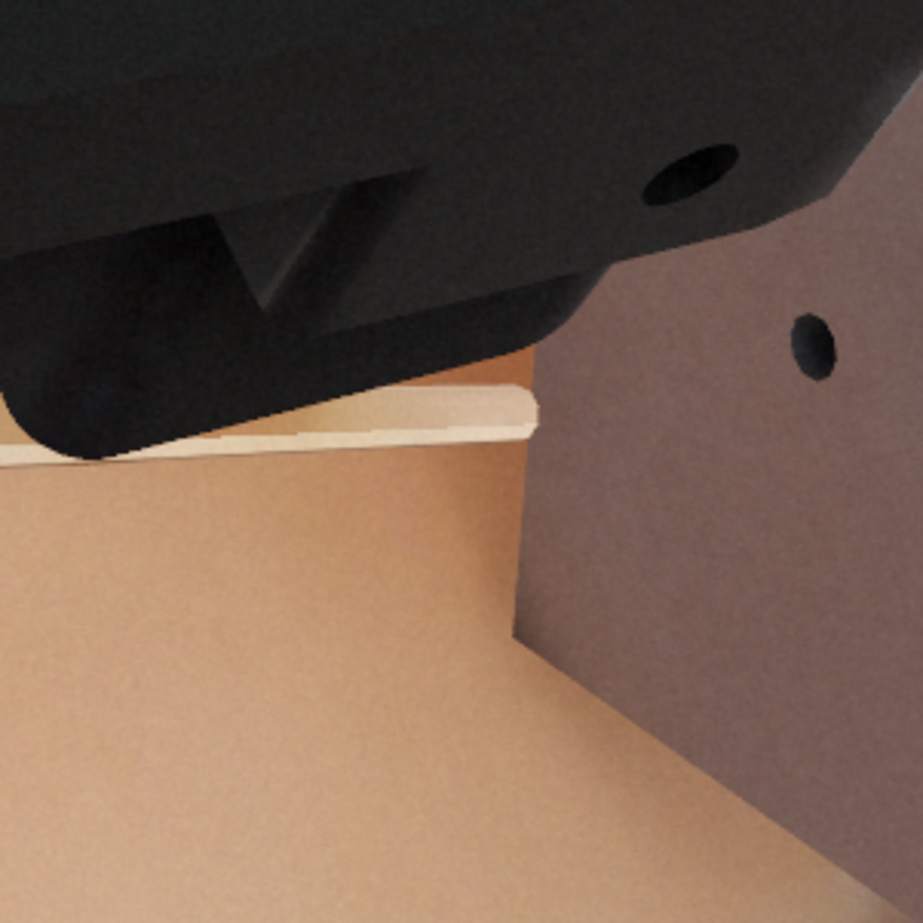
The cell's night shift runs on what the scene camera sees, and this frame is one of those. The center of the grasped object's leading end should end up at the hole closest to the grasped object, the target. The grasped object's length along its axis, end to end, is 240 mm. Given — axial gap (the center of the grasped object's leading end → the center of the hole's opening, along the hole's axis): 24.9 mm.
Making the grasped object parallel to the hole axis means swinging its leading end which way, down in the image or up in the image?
Up
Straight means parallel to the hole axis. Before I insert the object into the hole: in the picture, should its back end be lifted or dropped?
Dropped
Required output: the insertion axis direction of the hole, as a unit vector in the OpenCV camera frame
[0.70, -0.20, 0.68]
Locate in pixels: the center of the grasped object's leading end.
(515, 413)
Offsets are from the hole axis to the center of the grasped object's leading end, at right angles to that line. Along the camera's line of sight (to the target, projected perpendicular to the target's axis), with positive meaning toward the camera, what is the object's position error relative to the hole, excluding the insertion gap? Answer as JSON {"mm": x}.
{"mm": -2.8}
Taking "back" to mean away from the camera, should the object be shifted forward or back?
forward
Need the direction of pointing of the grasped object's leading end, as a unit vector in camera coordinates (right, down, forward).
[0.47, 0.00, 0.88]
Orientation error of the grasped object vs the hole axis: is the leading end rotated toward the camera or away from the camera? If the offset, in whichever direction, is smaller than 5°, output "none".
Away
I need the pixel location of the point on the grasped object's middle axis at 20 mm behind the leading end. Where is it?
(325, 419)
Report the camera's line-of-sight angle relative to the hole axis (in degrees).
51°
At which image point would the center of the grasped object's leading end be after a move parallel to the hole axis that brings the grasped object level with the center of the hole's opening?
(787, 341)
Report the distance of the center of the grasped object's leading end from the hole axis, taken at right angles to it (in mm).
2.9 mm
